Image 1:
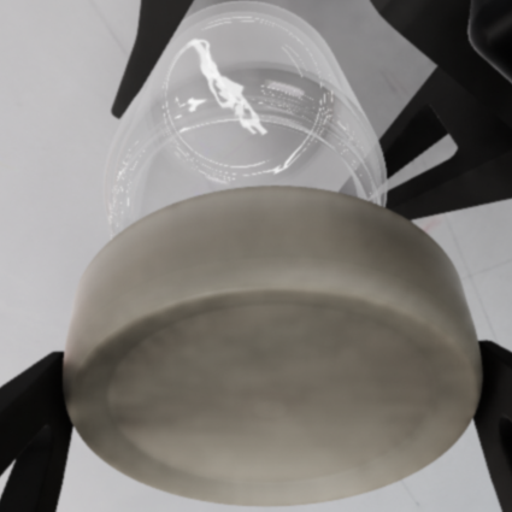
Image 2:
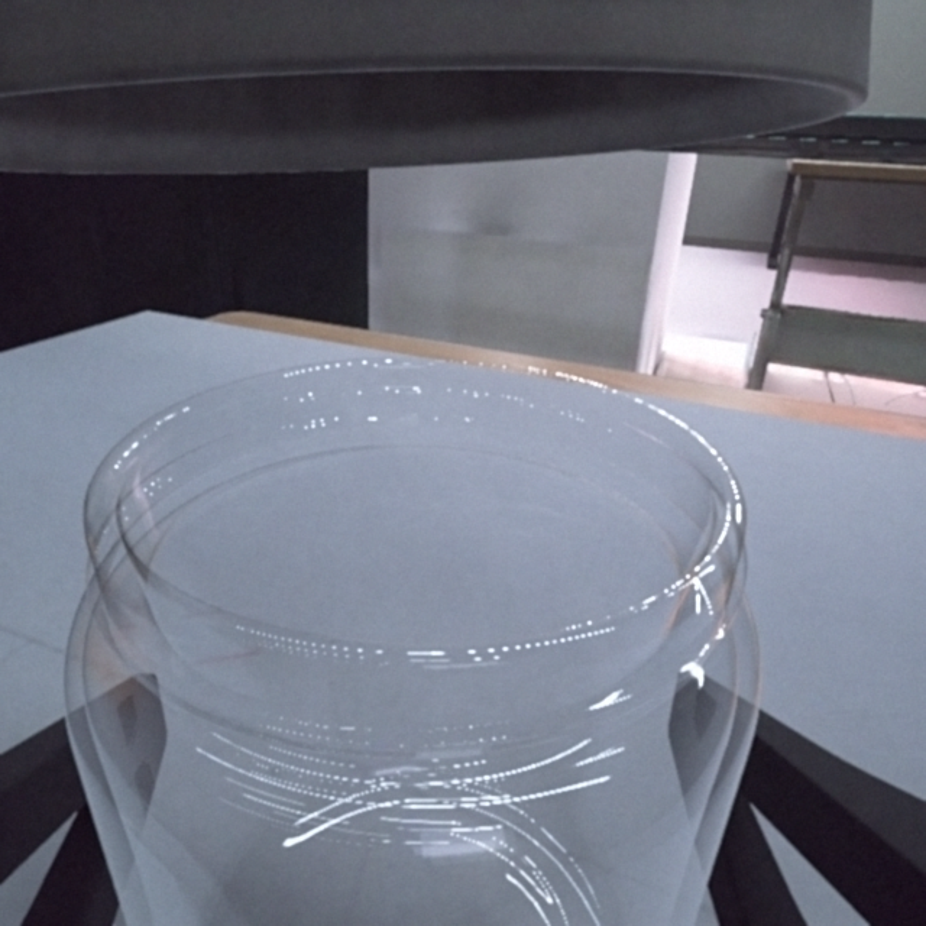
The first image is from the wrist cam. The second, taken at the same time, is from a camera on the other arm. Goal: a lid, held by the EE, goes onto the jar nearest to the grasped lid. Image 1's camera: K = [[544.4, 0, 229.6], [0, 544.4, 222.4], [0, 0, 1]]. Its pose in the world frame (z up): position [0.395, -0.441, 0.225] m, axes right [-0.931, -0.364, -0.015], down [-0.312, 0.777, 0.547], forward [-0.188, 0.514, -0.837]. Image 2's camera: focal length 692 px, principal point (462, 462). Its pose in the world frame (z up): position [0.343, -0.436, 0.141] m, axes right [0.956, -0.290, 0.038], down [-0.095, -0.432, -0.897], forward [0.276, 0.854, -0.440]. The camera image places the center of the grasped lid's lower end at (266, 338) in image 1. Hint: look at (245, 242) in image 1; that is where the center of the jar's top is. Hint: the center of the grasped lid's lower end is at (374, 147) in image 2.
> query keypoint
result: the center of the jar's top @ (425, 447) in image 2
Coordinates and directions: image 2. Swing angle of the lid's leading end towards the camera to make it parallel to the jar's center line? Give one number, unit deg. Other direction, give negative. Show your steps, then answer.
If it were straight, the lid would be seen about 88° from end-on
It's seen about 94° from end-on
Its back end leans 94 - 88 = 6° further from the camera, so its leading end points nearer to the camera
Answer: -6
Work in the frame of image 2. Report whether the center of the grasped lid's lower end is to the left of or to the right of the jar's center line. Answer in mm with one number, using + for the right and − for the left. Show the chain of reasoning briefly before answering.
Leading end at (374, 147), jar at (425, 447)
Gap along the axis ≈ 32.3 mm
Pushed straight on, it lands at (379, 447)
Its miss has a component of 45.5 px to the left
Scale that way ≈ 8.45 px/mm
Offset = 45.5 / 8.45 = 5.4 mm
Answer: -5.4
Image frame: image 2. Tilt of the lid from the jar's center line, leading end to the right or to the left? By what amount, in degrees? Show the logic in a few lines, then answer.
Leading end at (374, 147)
10 mm back along its center line: (365, 29)
If it were straight, that would be at (372, 27)
The difference has a component of 8.2 px to the left
At about 10.96 px/mm, that's 8.2 / 10.96 = 0.7 mm
Its back end leans asin(0.7 / 10) = 4° that way, so its leading end points to the right
Answer: 4 deg right
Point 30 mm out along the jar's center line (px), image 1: (246, 320)
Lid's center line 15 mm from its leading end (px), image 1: (269, 399)
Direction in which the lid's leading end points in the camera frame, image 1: [0.01, -0.65, 0.76]
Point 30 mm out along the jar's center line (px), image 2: (429, 175)
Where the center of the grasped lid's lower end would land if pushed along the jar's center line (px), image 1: (261, 251)
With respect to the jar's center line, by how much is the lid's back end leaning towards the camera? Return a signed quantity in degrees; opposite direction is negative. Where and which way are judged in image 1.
-7
